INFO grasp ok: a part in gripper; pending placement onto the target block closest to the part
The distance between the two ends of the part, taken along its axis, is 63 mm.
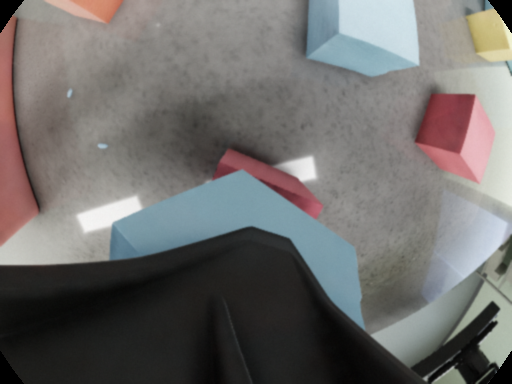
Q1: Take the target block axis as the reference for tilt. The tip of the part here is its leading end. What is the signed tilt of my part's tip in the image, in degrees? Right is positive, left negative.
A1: 22.5°
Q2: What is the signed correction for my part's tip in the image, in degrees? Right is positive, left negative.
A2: -22.5°
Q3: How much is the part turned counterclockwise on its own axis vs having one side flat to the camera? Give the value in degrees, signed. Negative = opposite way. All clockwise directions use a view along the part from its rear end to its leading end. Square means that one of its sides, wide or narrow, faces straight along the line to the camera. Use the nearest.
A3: -4.6
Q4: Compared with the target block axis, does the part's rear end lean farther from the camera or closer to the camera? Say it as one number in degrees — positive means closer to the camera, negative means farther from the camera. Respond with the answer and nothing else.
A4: 6.8
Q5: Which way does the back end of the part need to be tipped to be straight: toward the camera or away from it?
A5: The back end needs to be tipped away from the camera.
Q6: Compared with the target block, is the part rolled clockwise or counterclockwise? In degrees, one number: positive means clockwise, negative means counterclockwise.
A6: 5.6
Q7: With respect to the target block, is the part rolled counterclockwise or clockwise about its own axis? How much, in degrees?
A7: Clockwise, 5.6 degrees
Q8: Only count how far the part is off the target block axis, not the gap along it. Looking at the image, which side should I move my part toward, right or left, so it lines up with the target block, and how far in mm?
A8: Left, 5 mm
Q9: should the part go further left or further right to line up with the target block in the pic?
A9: further left
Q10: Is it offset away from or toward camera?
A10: Away
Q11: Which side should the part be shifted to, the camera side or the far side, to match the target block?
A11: The camera side, 3 mm.
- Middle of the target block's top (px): (250, 233)
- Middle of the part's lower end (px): (262, 256)
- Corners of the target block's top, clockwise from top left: (218, 160), (324, 205), (275, 284), (183, 254)
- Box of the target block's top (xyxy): [183, 160, 324, 284]
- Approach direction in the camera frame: [-0.06, -0.32, 0.95]
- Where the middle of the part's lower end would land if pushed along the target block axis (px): (260, 236)
